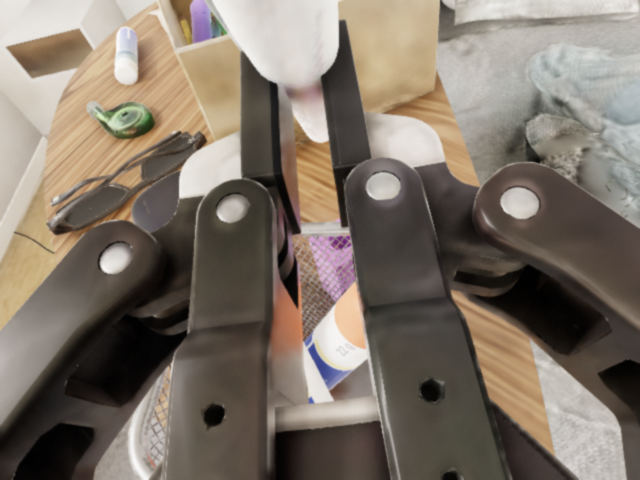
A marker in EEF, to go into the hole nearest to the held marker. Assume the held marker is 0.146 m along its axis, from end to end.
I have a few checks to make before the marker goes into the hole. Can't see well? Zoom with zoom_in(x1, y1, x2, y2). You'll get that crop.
zoom_in(180, 0, 490, 310)
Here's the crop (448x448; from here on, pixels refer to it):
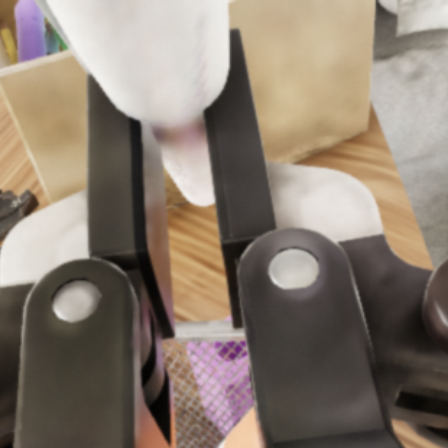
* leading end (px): (203, 182)
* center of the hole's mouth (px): (233, 344)
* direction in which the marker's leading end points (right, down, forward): [0.05, -0.10, 0.99]
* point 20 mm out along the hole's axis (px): (226, 311)
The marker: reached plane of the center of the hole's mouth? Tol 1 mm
no
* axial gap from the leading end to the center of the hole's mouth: 75.7 mm
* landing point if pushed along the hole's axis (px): (235, 340)
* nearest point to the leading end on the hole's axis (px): (201, 187)
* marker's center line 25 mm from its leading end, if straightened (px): (188, 104)
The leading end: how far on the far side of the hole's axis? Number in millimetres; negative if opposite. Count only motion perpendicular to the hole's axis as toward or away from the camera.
1.9
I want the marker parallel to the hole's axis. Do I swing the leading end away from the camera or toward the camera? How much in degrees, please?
toward, 43°
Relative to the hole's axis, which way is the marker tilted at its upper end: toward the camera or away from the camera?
toward
